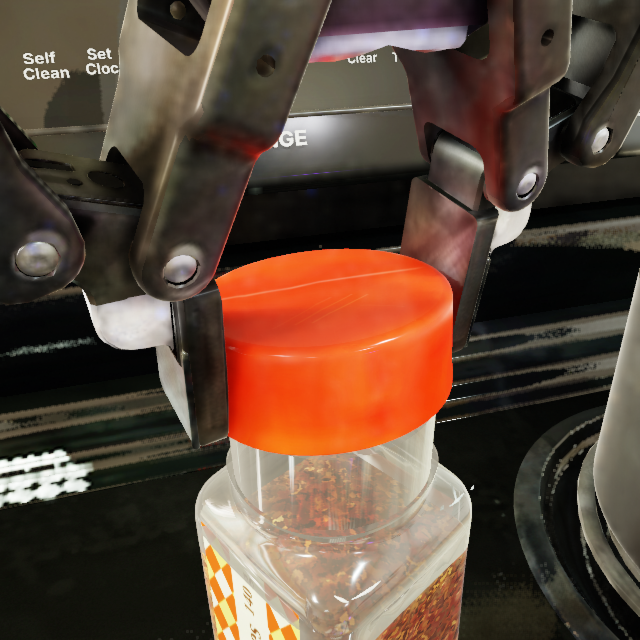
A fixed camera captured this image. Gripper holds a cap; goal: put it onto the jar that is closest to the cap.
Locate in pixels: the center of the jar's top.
(330, 388)
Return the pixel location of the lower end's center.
(326, 379)
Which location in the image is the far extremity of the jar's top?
(328, 337)
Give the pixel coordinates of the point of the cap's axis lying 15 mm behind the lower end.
(320, 319)
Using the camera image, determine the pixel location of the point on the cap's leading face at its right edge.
(450, 370)
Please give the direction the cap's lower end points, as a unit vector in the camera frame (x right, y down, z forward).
[0.08, 0.90, 0.42]
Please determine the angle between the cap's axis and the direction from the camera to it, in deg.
60
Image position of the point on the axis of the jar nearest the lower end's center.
(329, 366)
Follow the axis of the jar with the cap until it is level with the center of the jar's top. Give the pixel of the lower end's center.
(326, 402)
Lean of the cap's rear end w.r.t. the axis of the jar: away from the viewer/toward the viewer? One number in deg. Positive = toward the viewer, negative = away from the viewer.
-2
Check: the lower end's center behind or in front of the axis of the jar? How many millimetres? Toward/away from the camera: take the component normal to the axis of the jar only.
5.6 mm in front
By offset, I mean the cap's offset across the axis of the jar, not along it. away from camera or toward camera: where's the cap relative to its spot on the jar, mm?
toward camera, 5.6 mm
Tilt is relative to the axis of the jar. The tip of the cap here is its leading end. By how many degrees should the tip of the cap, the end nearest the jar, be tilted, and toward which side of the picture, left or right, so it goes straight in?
3° to the left
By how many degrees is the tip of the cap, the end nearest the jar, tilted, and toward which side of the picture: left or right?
3° to the right
